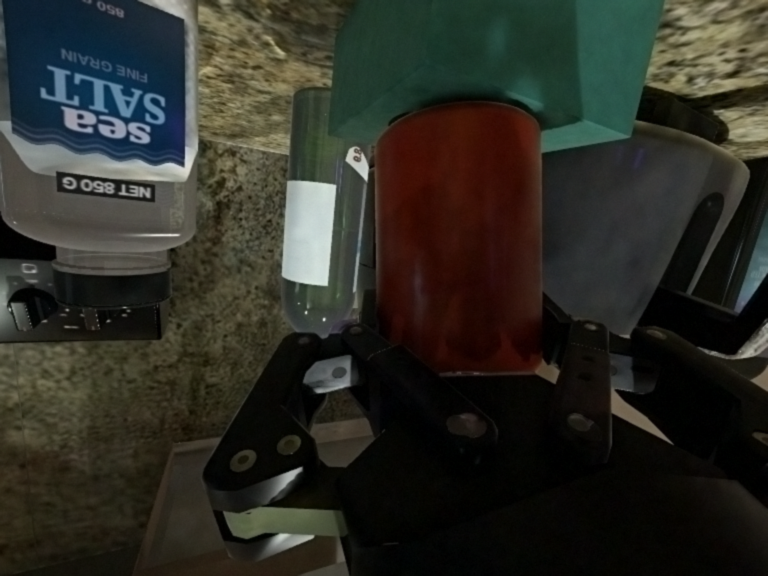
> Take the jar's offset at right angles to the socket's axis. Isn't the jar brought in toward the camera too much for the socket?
Yes
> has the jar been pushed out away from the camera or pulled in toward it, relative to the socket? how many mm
pulled in toward the camera, 22.8 mm
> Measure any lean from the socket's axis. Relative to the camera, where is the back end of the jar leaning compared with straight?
Toward the camera
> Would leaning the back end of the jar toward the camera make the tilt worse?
Yes
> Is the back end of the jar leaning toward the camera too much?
Yes
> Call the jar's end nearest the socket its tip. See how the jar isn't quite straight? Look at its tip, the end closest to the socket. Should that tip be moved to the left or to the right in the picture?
Right
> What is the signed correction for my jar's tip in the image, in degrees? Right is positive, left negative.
9.2°
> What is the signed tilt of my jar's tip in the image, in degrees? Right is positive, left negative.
-9.2°
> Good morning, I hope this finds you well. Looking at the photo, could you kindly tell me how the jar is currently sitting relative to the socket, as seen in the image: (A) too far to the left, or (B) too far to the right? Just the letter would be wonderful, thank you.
A
